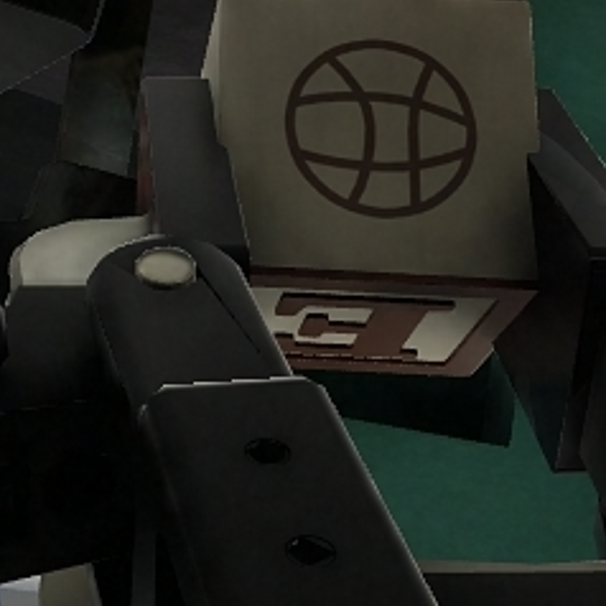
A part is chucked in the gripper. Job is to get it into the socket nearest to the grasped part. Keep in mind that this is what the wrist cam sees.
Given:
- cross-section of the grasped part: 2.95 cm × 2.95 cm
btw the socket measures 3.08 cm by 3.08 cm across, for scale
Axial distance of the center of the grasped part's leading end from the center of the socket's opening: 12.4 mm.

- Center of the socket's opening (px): [390, 287]
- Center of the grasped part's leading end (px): [328, 235]
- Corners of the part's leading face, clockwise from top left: [193, 100], [459, 116], [471, 377], [186, 363]
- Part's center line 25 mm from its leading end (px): [371, 145]
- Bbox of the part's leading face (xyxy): [186, 100, 471, 377]
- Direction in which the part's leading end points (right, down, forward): [-0.07, 0.41, 0.91]
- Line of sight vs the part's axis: 22 degrees
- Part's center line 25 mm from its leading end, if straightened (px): [358, 172]
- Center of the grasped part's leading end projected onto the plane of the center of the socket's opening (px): [315, 260]
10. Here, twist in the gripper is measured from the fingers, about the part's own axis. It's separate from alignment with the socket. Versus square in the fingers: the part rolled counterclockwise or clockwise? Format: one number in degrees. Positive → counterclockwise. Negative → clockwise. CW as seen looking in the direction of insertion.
-3
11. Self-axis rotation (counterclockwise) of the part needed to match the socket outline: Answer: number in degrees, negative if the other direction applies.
-8
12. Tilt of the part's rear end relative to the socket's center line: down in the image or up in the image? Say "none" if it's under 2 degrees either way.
Up
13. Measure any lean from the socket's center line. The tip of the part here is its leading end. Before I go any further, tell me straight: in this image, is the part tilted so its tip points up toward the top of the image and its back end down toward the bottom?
No
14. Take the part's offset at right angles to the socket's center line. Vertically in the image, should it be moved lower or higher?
Lower
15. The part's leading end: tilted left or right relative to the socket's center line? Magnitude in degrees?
Left, 3 degrees
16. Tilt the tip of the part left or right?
Right
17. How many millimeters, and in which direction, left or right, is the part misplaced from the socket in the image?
8 mm, left
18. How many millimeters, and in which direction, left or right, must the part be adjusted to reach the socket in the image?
8 mm, right
